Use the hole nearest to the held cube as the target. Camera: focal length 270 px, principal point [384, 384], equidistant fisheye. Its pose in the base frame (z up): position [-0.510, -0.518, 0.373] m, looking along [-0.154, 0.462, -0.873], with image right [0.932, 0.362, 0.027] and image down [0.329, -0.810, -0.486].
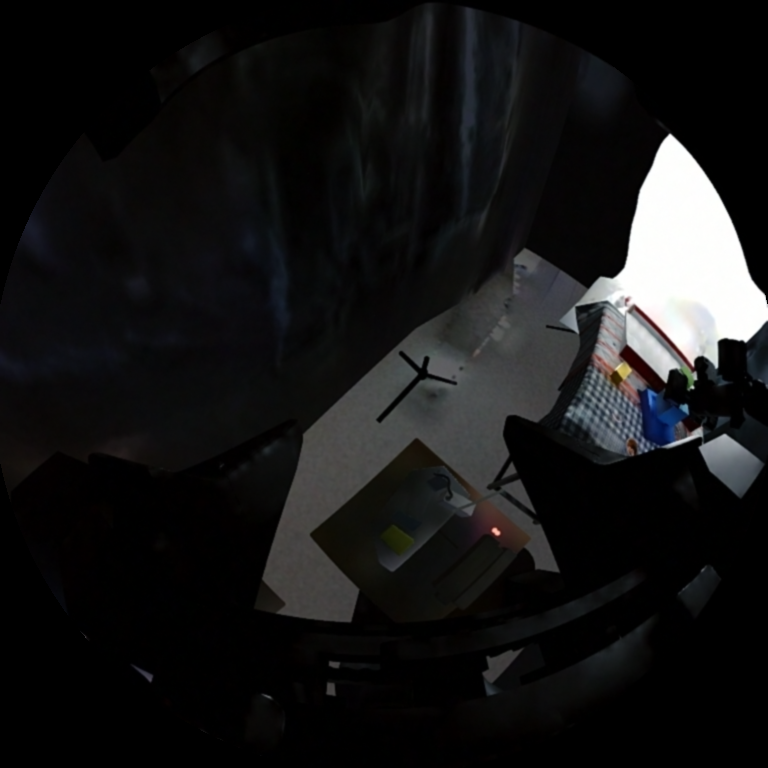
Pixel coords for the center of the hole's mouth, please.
[660, 410]
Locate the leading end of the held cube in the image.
[663, 411]
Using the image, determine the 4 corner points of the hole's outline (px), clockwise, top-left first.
[650, 394], [664, 402], [668, 426], [654, 418]
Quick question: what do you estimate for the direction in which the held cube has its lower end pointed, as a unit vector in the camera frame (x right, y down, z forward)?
[0.02, 0.53, 0.85]
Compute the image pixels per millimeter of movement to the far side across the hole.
0.2
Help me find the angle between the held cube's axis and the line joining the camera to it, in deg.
61
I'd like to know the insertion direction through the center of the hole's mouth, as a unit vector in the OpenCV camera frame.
[-0.03, 0.49, 0.87]
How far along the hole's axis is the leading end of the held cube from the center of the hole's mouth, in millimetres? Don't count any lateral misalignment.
Hard to tell at this size: roughly 0 to 36 mm. A closer look would help.
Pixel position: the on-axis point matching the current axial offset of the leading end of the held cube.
[662, 408]
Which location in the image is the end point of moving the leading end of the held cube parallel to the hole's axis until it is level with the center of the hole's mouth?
[661, 413]
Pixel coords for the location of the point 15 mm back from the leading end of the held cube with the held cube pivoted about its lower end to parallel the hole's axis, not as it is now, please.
[668, 408]
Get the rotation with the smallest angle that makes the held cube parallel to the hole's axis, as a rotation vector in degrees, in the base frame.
[2, 4, 0]
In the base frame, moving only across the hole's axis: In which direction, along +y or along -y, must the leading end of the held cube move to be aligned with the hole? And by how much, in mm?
Unclear from this view: probably between 2 mm +y and 13 mm +y. I'd look again from closer, or from another side.
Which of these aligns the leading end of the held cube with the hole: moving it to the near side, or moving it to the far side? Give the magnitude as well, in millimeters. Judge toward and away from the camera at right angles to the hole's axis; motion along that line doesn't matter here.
Unclear from this view: probably between 17 mm to the near side and 6 mm to the far side. I'd look again from closer, or from another side.
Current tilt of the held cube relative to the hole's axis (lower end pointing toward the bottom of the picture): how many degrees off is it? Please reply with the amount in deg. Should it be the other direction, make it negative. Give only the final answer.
3
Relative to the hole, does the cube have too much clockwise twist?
Yes.
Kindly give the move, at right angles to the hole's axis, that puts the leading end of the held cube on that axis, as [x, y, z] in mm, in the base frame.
[-4.6, 6.2, 0.0]
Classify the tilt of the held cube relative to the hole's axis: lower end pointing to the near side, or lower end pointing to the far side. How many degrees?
2 degrees to the far side
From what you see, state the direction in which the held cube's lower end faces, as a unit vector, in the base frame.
[0.06, -0.03, -1.00]
